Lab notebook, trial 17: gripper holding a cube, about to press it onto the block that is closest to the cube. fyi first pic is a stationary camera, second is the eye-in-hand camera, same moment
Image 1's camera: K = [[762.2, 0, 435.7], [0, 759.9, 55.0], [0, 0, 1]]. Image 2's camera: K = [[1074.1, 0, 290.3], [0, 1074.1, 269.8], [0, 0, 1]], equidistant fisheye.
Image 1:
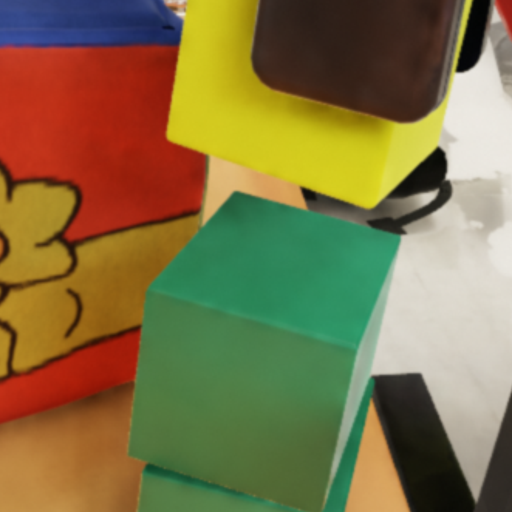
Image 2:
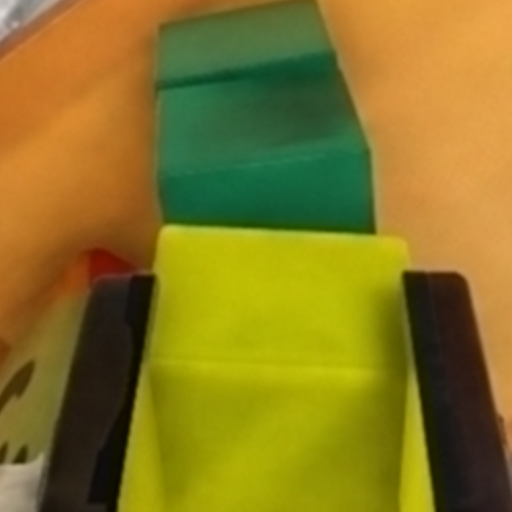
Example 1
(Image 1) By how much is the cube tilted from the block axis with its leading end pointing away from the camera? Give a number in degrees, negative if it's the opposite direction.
-5
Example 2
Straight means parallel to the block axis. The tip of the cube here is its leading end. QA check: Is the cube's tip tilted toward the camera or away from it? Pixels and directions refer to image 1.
The tip is tilted 5° toward the camera.
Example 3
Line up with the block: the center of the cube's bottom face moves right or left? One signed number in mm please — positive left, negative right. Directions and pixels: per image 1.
0.7
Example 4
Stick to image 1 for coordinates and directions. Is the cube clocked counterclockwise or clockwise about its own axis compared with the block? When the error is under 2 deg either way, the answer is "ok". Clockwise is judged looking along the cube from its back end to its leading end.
Clockwise
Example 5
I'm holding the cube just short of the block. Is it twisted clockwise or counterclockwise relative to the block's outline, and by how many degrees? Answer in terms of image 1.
Clockwise, 8 degrees.
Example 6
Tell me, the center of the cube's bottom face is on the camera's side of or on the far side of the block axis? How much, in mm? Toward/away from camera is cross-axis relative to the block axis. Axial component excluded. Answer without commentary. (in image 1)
0.7 mm to the far side
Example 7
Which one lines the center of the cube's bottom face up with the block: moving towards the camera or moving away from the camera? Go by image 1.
Towards
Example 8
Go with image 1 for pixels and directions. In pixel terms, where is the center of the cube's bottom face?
(313, 146)
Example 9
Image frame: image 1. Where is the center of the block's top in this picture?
(288, 257)
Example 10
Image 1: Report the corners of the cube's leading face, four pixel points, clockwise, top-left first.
(161, 141), (271, 96), (438, 149), (371, 214)
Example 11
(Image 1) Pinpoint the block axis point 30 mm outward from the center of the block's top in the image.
(323, 69)
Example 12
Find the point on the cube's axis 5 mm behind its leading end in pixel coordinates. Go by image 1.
(320, 113)
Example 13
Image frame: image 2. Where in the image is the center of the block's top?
(274, 254)
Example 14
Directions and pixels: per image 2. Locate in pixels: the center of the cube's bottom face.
(278, 327)
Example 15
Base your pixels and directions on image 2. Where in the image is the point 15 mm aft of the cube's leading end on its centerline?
(277, 405)
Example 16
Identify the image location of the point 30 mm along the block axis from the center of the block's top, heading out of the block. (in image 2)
(294, 388)
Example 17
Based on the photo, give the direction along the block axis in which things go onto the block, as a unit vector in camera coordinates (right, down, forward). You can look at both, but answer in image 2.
[-0.09, -0.53, 0.84]
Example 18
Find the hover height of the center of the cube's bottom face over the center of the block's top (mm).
18.2
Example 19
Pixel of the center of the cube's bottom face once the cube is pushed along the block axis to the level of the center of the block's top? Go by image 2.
(268, 252)
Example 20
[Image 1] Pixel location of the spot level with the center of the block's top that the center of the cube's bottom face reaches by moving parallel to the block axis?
(292, 255)
